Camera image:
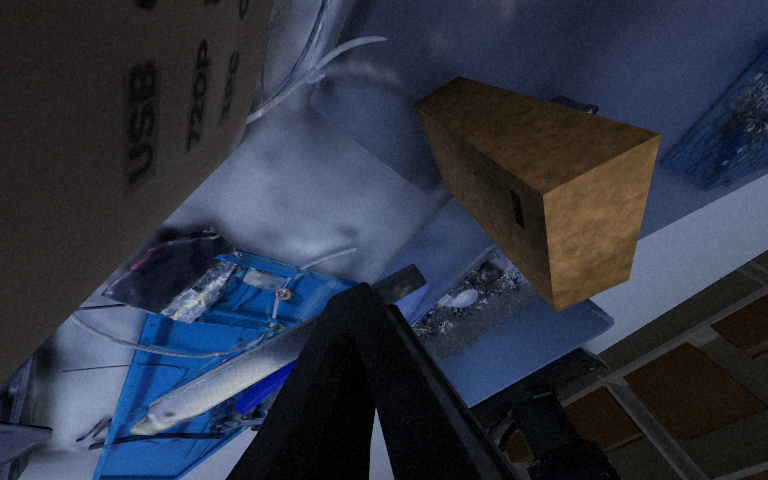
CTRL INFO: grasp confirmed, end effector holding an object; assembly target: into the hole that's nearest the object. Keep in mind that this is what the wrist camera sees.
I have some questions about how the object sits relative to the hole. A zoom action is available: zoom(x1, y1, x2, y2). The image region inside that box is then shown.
zoom(350, 180, 550, 380)
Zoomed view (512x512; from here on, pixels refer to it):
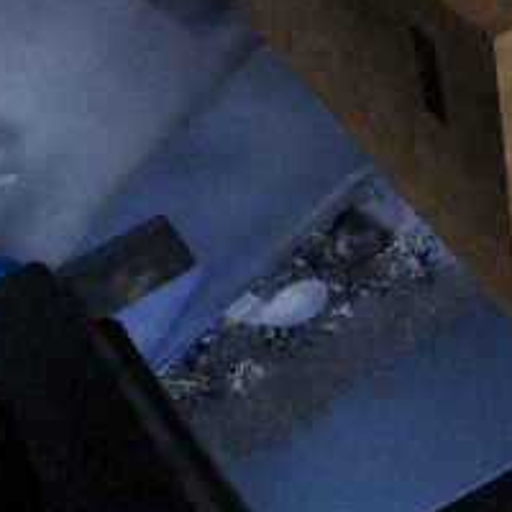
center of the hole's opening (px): (429, 79)
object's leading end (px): (182, 238)
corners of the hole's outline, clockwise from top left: (408, 23), (434, 43), (449, 131), (425, 109)
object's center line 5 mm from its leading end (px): (144, 259)
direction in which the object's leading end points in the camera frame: [0.86, -0.50, -0.14]
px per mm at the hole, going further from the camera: 3.4
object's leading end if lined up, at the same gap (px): (167, 214)
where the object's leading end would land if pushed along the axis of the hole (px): (433, 110)
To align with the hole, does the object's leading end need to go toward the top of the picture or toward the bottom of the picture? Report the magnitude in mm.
up, 3 mm
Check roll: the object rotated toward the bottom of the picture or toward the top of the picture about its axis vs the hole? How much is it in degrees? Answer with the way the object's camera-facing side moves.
up, 0.6°
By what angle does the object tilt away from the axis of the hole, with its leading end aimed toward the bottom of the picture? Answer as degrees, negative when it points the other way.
-1.8
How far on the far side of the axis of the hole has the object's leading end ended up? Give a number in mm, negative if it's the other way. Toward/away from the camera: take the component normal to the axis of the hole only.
4
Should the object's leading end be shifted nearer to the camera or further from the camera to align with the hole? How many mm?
nearer, 4 mm
